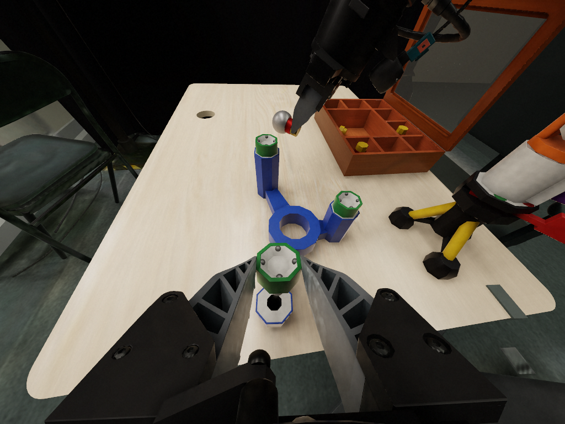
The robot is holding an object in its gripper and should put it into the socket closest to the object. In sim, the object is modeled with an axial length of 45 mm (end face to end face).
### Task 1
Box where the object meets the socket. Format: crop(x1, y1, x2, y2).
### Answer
crop(220, 240, 320, 340)
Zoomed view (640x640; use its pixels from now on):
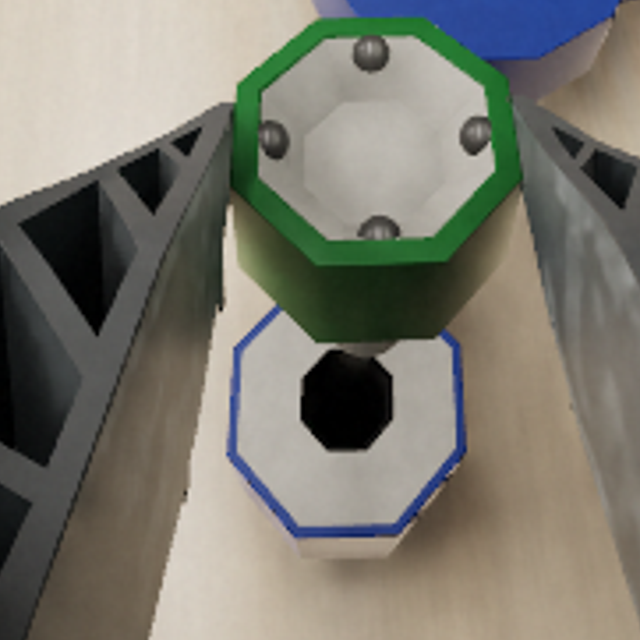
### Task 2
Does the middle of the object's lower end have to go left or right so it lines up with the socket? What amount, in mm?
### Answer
1.9 mm left
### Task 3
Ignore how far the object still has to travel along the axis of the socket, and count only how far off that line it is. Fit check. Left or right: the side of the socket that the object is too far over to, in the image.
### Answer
Right
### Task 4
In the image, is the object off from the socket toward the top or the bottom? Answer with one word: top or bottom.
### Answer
top
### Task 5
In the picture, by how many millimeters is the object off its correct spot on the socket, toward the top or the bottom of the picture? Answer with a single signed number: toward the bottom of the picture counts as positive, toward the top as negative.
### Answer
-3.7 mm
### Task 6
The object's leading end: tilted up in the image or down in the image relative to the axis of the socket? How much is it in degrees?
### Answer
11.5 degrees down
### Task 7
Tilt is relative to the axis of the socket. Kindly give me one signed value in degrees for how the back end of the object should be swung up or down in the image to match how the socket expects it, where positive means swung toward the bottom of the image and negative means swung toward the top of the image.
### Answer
+11.5°
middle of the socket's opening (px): (347, 398)
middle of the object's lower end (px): (365, 321)
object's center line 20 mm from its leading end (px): (369, 246)
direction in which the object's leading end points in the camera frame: [-0.04, 0.75, 0.66]
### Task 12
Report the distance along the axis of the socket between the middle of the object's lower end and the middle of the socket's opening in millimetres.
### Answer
Hard to tell from nearly end-on: about 26 to 46 mm. A side view would help.
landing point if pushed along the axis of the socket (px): (360, 372)
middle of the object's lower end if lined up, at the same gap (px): (350, 351)
